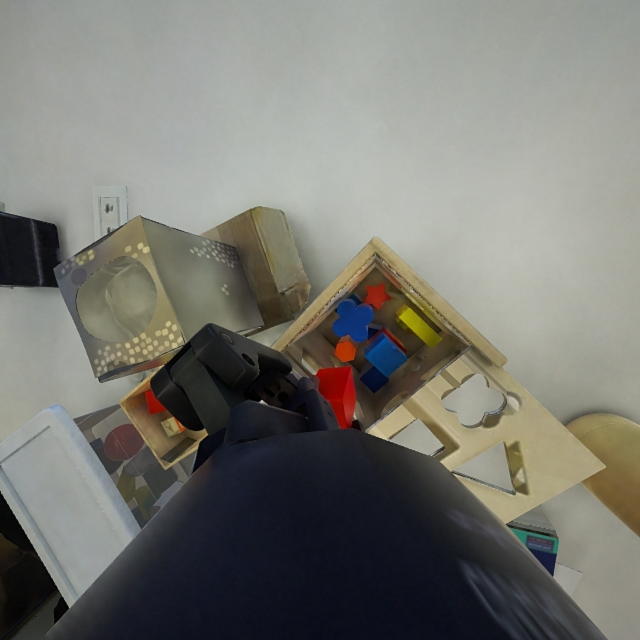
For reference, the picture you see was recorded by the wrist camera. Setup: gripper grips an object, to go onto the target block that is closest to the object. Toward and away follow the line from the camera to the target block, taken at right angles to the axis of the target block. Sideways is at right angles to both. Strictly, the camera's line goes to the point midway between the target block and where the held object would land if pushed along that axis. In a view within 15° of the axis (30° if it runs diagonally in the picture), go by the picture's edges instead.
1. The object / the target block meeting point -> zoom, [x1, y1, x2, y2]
[270, 320, 380, 430]
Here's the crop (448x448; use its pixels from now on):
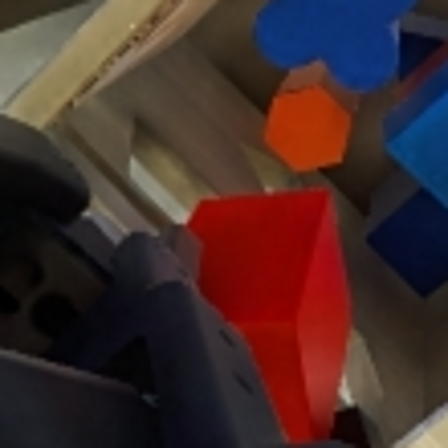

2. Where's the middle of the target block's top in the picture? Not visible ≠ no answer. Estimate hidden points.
[307, 129]

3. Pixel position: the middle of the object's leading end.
[275, 255]

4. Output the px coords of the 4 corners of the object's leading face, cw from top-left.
[199, 197], [332, 185], [353, 314], [222, 321]

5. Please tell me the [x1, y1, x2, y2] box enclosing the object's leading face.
[199, 185, 353, 321]

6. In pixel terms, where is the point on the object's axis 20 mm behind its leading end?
[259, 296]

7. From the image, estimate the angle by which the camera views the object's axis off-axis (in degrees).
25

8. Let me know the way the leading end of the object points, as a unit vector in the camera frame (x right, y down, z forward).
[0.24, -0.15, 0.96]

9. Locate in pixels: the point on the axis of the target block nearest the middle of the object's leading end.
[265, 222]

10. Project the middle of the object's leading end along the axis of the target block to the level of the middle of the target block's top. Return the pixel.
[314, 154]

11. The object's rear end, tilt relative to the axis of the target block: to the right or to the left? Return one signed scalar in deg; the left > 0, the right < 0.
0

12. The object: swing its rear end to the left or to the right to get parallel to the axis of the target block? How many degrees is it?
0°

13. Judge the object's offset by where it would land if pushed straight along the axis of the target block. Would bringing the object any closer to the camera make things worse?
No
